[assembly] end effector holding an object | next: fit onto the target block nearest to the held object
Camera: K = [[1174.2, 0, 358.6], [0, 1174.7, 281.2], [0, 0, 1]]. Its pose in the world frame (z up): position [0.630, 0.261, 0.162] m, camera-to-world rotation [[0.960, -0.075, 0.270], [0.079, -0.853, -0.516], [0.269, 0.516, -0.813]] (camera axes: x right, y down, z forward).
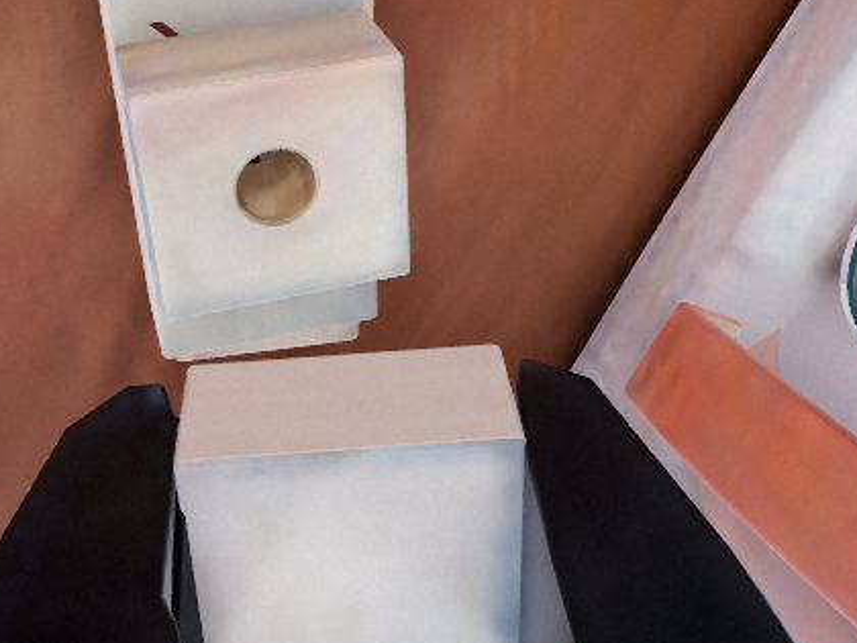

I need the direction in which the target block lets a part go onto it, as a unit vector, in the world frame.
[0.00, 0.00, -1.00]
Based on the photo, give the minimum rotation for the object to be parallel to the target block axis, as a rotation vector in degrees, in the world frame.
[2, 13, 0]
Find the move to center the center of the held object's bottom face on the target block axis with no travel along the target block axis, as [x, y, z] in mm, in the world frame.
[-2.4, 18.5, 0.0]
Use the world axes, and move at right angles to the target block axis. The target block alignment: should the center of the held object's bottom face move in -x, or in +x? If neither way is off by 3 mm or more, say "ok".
ok
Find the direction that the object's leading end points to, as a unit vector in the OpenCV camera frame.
[-0.05, -0.50, 0.87]
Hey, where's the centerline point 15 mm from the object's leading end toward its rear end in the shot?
(358, 574)
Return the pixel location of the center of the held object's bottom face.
(351, 471)
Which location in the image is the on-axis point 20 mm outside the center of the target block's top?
(324, 284)
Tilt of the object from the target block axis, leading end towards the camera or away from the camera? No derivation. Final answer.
Away
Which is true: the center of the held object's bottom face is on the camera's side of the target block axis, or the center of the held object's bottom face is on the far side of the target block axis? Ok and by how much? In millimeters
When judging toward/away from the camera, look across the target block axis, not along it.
Far side, 18.0 mm
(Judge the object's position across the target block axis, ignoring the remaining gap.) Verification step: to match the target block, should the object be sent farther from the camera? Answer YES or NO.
NO
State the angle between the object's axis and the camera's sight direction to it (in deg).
39 deg
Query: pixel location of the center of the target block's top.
(281, 193)
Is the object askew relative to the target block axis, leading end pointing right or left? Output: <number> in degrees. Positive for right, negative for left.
11
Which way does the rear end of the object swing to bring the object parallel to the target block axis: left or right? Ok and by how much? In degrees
Right, 11 deg
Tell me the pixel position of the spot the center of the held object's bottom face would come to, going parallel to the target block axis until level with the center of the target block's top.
(293, 327)
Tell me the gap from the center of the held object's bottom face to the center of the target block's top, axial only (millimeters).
27.1 mm
